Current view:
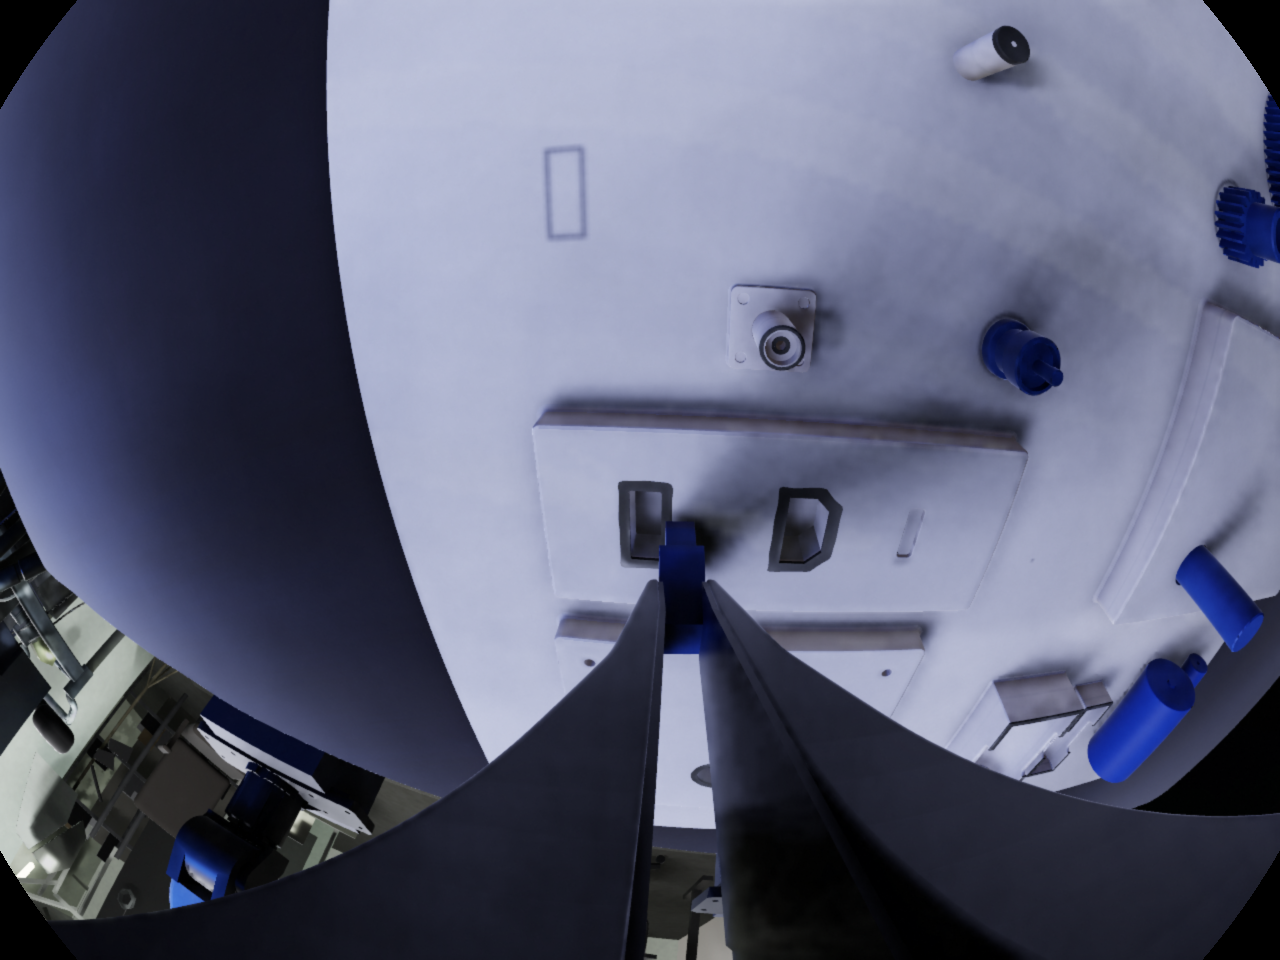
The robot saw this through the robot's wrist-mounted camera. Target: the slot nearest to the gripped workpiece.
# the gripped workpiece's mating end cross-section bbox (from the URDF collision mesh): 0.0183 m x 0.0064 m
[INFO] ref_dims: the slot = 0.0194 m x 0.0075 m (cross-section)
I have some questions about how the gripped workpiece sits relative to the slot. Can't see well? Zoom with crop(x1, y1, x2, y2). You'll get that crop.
crop(540, 410, 790, 660)
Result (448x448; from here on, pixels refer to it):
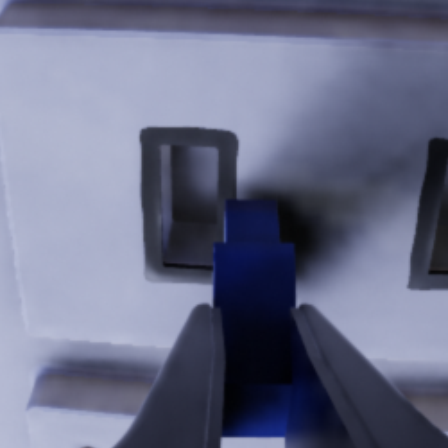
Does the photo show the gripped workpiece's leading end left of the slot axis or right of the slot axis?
right
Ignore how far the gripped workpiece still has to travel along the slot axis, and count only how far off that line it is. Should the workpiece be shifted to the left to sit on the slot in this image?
Yes
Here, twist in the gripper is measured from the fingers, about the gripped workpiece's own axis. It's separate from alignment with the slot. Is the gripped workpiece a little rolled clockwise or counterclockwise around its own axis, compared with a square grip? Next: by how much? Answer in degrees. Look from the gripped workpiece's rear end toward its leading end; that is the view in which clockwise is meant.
0 deg
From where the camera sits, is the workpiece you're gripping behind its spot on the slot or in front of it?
Behind
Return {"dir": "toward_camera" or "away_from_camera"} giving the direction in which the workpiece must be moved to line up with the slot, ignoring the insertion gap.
{"dir": "toward_camera"}
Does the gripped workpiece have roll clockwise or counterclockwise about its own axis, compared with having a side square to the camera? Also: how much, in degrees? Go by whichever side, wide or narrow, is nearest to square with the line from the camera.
clockwise, 4 deg
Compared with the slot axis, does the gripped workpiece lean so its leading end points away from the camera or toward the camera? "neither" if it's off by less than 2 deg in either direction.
toward
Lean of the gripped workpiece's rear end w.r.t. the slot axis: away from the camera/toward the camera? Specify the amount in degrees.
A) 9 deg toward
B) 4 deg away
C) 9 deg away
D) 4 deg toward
B
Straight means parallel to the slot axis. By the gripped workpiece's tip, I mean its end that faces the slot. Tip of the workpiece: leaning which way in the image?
Left
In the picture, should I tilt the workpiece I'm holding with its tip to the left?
No
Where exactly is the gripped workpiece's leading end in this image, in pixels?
[248, 254]
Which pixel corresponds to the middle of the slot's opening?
[188, 210]
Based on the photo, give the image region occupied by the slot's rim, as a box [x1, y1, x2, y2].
[158, 144, 219, 270]
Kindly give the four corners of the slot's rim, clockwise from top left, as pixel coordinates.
[158, 144], [219, 147], [216, 270], [161, 267]
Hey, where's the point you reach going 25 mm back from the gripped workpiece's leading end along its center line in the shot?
[253, 404]
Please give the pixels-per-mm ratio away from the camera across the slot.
6.3
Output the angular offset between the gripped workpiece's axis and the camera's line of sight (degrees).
42 deg
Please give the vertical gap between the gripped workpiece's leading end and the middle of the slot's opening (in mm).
1.1 mm
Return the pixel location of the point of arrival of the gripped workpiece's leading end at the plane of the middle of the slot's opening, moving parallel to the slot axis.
[248, 248]
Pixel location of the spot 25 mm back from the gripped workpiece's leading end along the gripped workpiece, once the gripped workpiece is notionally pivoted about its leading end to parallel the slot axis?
[235, 391]
